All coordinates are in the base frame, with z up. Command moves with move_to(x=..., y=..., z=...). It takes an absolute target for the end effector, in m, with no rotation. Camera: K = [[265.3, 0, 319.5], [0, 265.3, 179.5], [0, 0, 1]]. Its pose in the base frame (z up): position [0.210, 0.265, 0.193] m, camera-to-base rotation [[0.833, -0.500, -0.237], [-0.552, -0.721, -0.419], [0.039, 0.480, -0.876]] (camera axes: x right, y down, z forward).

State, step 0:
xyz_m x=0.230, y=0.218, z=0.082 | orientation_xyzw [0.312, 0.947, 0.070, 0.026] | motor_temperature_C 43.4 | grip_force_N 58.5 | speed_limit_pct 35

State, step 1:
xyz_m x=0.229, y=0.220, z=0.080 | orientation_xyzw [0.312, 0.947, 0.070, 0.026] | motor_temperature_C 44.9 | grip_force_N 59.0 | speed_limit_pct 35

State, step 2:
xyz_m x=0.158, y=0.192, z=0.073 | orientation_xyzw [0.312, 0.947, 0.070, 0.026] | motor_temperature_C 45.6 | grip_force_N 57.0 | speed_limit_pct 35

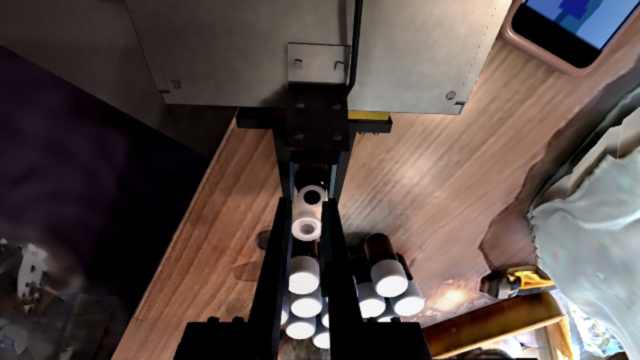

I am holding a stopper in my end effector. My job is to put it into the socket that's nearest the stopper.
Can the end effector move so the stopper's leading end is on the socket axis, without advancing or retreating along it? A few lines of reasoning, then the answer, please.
Now at x=0.158, y=0.192, z=0.073
Move by x=0.001, y=-0.004, z=0.000
x: 0.158 + 0.001 = 0.159
y: 0.192 - 0.004 = 0.188
z: 0.073 + 0.000 = 0.073
Answer: move_to(x=0.159, y=0.188, z=0.073)
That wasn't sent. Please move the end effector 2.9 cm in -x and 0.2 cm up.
move_to(x=0.129, y=0.192, z=0.075)
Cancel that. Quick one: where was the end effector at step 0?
x=0.230, y=0.218, z=0.082
